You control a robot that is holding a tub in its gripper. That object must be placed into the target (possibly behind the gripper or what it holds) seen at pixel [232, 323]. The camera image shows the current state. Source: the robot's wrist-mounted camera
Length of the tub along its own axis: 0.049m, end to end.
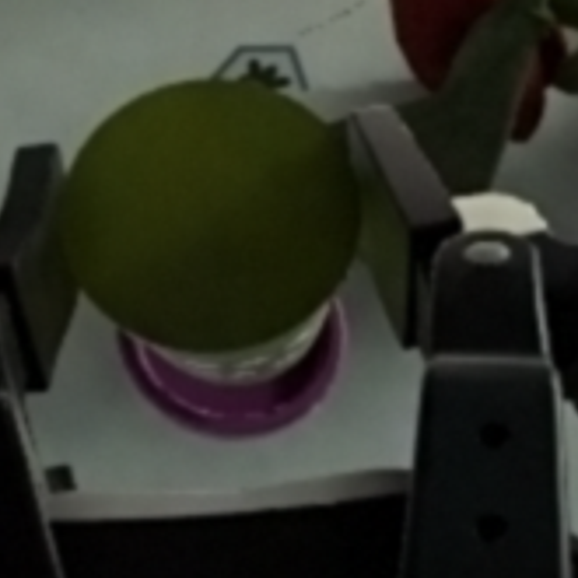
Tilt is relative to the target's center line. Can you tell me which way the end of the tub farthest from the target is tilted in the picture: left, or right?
Left

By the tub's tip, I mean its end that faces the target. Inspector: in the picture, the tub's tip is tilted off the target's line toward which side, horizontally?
Right

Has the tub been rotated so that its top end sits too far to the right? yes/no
no

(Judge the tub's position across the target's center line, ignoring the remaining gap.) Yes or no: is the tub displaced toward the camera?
No

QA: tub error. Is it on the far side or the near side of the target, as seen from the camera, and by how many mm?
Far side, 2 mm

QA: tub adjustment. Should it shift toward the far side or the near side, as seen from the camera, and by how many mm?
Near side, 2 mm

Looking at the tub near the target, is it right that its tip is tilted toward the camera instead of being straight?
No
